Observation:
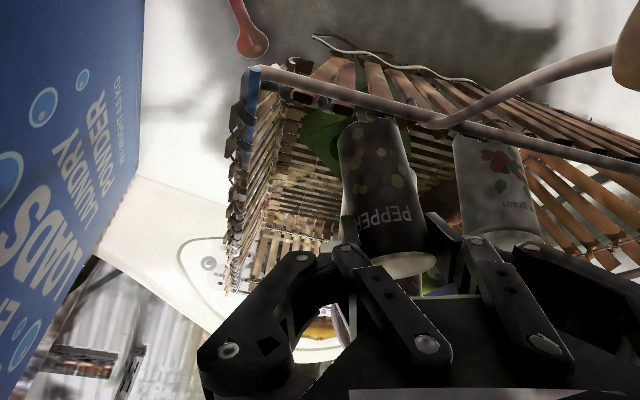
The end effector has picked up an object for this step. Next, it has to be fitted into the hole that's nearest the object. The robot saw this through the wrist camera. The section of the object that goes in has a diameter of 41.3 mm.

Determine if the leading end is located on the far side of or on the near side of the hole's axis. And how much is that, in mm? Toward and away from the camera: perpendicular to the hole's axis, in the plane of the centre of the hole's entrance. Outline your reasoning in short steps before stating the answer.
Leading end at (367, 138), hole at (357, 149)
Gap along the axis ≈ 9.1 mm
Pushed straight in, it lands at (367, 128)
Its miss has a component of 21.5 px to the near side
Scale that way ≈ 0.99 px/mm
Offset = 21.5 / 0.99 = 21.7 mm
Final answer: Near side, 21.7 mm

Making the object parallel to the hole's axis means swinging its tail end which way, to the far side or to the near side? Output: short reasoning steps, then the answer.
Leading end at (367, 138)
50 mm back along its center line: (381, 202)
If it were straight, that would be at (364, 201)
The difference has a component of 2.0 px to the far side
At about 0.92 px/mm, that's 2.0 / 0.92 = 2.2 mm
Its tail end leans asin(2.2 / 50) = 3° that way, so its leading end points to the near side
Final answer: Near side

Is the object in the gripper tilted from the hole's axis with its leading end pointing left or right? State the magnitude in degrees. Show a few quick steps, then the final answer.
Leading end at (367, 138)
50 mm back along its center line: (381, 202)
If it were straight, that would be at (364, 201)
The difference has a component of 18.0 px right
At about 1.75 px/mm, that's 18.0 / 1.75 = 10.3 mm
Its tail end leans asin(10.3 / 50) = 12° that way, so its leading end points left
Final answer: Left, 12°
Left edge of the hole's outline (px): (328, 148)
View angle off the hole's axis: 48°
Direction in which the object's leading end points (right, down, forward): [-0.09, -0.86, 0.50]
